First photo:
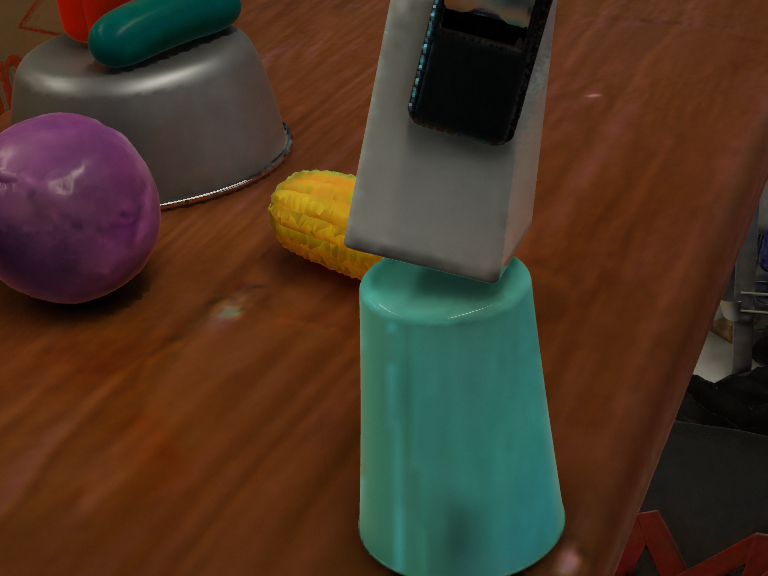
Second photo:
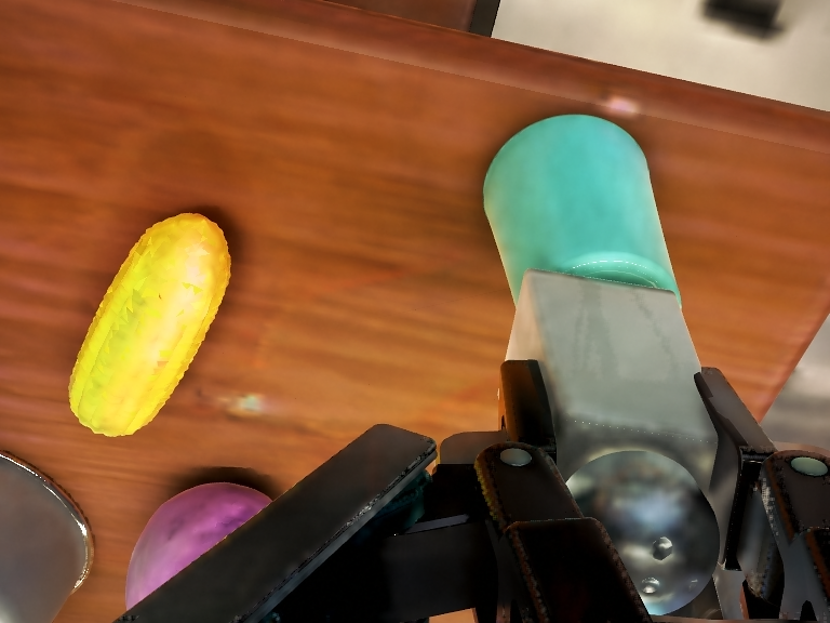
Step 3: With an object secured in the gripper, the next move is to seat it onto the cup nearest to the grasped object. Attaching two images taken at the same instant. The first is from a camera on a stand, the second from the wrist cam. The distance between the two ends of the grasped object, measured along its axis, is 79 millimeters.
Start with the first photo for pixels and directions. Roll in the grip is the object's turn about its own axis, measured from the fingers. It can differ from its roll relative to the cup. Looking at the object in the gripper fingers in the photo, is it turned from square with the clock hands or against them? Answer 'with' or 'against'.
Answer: with
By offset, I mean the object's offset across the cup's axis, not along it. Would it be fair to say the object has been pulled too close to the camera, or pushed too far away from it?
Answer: pushed
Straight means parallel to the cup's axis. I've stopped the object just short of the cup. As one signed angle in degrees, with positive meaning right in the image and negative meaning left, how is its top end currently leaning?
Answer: 12°
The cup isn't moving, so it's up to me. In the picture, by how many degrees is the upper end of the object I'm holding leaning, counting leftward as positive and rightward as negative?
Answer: -12°
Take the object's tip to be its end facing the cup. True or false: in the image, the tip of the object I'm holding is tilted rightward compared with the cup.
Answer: False
